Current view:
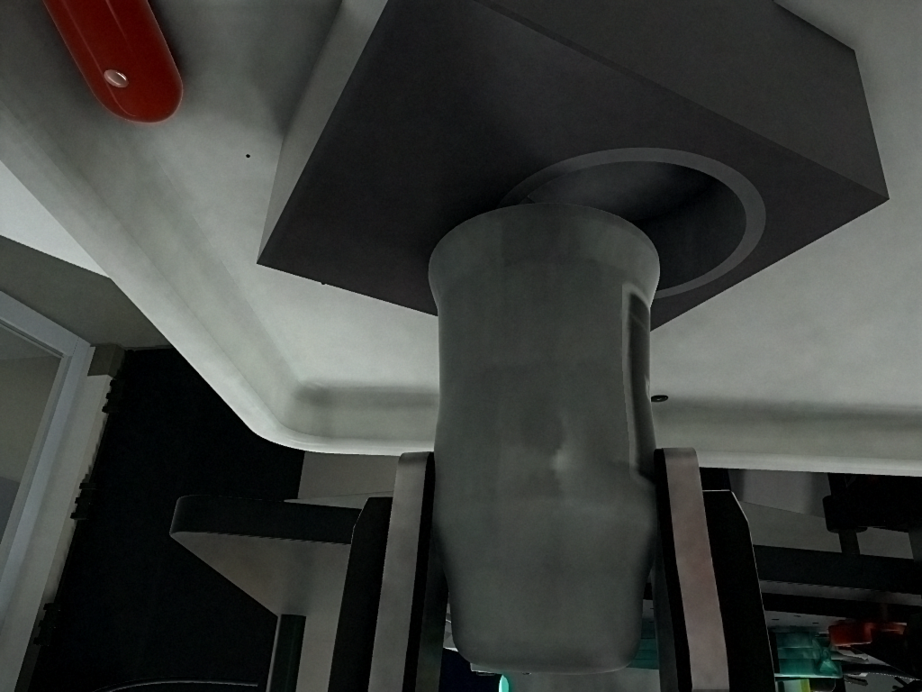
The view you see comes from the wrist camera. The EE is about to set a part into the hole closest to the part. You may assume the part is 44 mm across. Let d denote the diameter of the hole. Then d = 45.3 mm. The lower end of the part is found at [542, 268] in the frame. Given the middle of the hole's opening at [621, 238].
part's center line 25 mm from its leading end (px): [542, 387]
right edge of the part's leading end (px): [658, 263]
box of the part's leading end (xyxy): [429, 199, 658, 320]
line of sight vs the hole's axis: 56°
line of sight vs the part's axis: 58°
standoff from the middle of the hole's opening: 0.6 cm
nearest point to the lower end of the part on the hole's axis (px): [622, 265]
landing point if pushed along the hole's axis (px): [542, 241]

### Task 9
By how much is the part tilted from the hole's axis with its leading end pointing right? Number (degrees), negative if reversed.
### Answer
-1
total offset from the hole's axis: 1.5 cm
